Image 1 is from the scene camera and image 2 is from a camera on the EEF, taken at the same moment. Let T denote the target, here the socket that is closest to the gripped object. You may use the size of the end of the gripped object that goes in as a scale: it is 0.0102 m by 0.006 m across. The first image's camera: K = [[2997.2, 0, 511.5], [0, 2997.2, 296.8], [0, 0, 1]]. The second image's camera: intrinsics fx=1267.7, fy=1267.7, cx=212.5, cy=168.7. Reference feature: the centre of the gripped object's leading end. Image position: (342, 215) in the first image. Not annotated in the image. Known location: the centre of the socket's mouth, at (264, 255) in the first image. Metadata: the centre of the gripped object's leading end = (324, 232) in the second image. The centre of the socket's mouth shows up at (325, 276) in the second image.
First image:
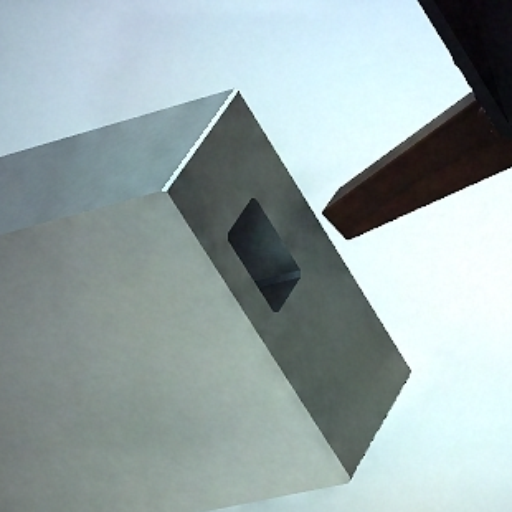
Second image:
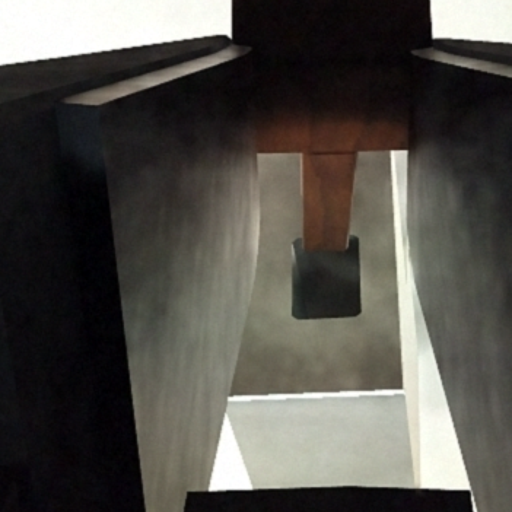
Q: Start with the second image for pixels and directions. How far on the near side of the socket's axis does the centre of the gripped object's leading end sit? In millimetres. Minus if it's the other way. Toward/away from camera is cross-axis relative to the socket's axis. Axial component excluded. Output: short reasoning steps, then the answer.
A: The second image: leading end at (324, 232), socket at (325, 276)
The first image: leading end at (342, 215), socket at (264, 255)
Let g be the gap along the axis, d the offset away from the second image's camera, and s the offset to the right in the second image
s ≈ 0.9 mm
In the second image it looks 5.7 mm out along the axis: 0.55 g + 0.84 d = 5.7
In the first image it looks 11.5 mm out along the axis: 0.8 g + 0.35 d - 0.48 s = 11.5
Solving: g = 16.7 mm, d = -4.2 mm
Answer: 4.2
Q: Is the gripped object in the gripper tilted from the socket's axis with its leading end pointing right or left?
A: left
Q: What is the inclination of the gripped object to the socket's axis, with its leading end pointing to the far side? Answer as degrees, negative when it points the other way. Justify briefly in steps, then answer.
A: If it were straight, the gripped object would be seen about 35° from end-on
It's seen about 19° from end-on
Its back end leans 35 - 19 = 16° to the near side, so its leading end points to the far side
Answer: 16
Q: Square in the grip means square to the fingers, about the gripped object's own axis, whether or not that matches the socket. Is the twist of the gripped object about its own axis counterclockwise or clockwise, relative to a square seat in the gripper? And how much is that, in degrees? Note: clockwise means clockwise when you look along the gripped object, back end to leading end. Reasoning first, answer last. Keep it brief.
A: Across its leading end, its midline runs from (302, 233) to (347, 232)
Square in the fingers, that would run from (302, 233) to (347, 232)
So it's rolled about 0°
Answer: 0 degrees
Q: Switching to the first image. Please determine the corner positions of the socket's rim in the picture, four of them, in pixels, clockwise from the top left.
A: (253, 195), (302, 273), (276, 315), (225, 236)
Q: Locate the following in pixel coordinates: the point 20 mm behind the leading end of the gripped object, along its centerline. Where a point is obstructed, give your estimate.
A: (432, 162)
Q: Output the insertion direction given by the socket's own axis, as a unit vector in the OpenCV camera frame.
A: [-0.83, 0.19, 0.53]
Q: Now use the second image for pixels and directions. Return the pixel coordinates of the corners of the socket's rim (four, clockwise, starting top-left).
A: (292, 238), (358, 234), (361, 316), (291, 320)
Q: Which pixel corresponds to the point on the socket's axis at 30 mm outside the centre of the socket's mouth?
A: (302, 149)
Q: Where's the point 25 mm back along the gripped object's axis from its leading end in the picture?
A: (326, 160)
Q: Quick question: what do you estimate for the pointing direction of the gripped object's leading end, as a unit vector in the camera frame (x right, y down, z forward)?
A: [0.07, 0.38, 0.92]
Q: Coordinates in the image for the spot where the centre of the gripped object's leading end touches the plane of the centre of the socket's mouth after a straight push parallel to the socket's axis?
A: (336, 298)
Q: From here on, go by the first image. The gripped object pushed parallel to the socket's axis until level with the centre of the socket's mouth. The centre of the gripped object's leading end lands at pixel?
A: (247, 239)
